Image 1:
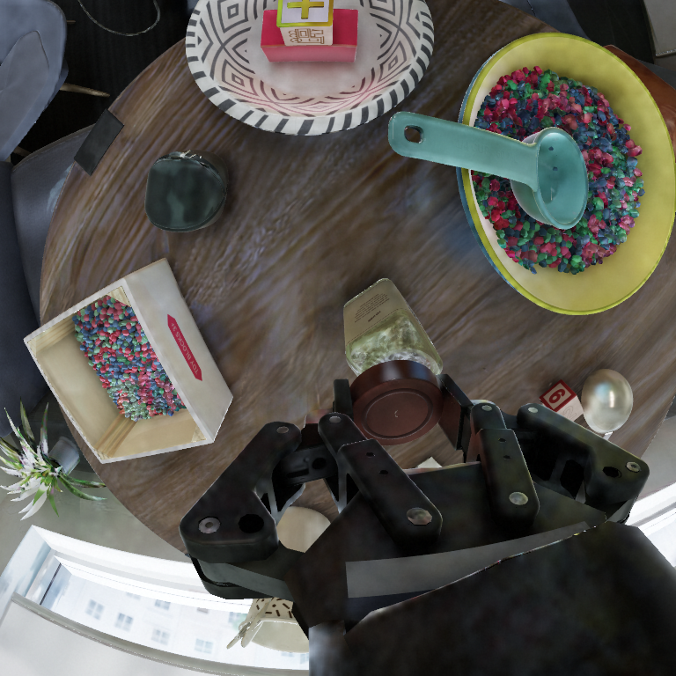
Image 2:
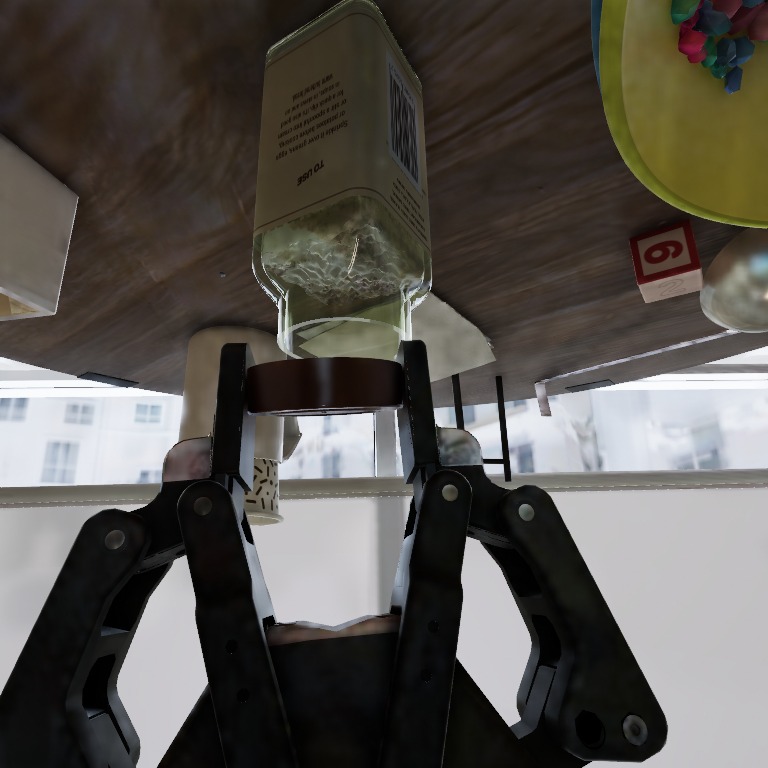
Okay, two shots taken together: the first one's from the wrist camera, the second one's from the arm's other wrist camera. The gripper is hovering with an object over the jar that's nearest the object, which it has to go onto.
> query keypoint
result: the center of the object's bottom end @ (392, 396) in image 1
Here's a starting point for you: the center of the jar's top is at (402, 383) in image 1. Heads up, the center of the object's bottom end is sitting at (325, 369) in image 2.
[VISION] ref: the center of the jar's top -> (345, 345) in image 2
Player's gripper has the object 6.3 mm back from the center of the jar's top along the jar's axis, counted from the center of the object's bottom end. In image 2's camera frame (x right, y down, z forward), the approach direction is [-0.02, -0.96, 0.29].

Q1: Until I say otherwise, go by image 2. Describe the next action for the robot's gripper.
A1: Swing the object's tail end 3 deg left and 11 deg towards the camera, pivoting on its leading end. Shift the object 5.7 mm right and 3.2 mm towards the camera. Then slide it straight on.
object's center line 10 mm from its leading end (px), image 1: (396, 411)
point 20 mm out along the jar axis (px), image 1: (410, 407)
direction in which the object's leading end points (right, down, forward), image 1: [-0.05, -0.57, 0.82]
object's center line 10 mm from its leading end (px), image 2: (326, 403)
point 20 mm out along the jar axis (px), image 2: (345, 412)
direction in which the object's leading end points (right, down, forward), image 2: [-0.05, -0.99, 0.10]
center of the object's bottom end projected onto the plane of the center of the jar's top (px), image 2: (325, 348)
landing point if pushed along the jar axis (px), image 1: (391, 389)
